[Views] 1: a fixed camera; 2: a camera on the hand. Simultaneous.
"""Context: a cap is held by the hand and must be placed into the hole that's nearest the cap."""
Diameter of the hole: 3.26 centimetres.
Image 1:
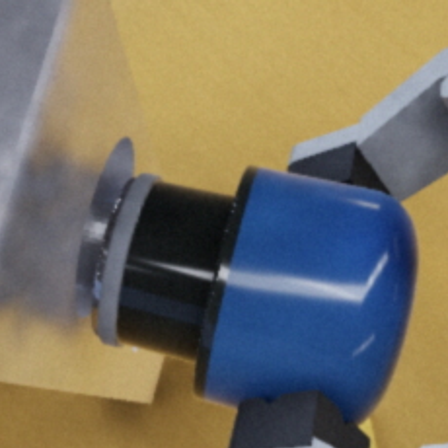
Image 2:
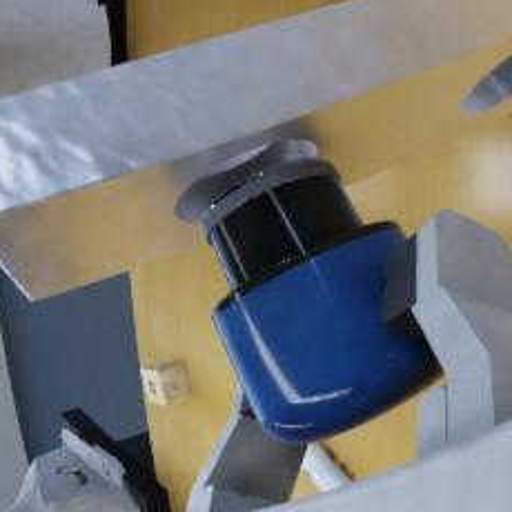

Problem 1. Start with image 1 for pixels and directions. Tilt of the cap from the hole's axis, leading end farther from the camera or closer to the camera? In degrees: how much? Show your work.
Leading end at [116, 256]
50 mm back along its center line: [388, 320]
If it were straight, that would be at [386, 325]
The difference has a component of 0.5 px closer to the camera
At about 0.88 px/mm, that's 0.5 / 0.88 = 0.6 mm
Its tail end leans asin(0.6 / 50) = 1° that way, so its leading end points farther from the camera
Final answer: 1° farther
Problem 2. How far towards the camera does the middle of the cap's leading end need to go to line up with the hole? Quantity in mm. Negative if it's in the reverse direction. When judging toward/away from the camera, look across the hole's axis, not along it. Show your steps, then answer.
Image 1: leading end at [116, 256], hole at [106, 228]
Image 2: leading end at [266, 194], hole at [247, 184]
Let g be the gap along the axis, d the offset away from image 1's camera, and s the offset downward in image 1
s ≈ 4.5 mm
In image 1 it looks 2.8 mm out along the axis: 0.98 g + 0.21 d = 2.8
In image 2 it looks 2.7 mm across the axis (right is positive): 0.99 d - 0.11 s = 2.7
Solving: g = 2.2 mm, d = 3.2 mm
Final answer: 3.2
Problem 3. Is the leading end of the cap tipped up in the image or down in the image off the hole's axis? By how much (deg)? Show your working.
Leading end at [116, 256]
50 mm back along its center line: [388, 320]
If it were straight, that would be at [386, 325]
The difference has a component of 5.1 px up in the image
At about 5.62 px/mm, that's 5.1 / 5.62 = 0.9 mm
Its tail end leans asin(0.9 / 50) = 1° that way, so its leading end points down in the image
Final answer: 1° down
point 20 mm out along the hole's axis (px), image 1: [216, 256]
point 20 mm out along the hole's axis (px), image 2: [289, 268]
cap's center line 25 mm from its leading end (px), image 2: [319, 296]
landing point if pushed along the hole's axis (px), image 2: [262, 185]
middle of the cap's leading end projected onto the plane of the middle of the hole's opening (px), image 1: [104, 253]
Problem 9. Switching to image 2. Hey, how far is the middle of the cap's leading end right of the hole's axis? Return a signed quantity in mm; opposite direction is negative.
2.7
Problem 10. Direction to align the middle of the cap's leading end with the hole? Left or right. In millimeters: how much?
2.7 mm left
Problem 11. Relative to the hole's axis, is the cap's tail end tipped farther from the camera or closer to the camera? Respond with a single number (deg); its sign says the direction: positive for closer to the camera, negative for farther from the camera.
1
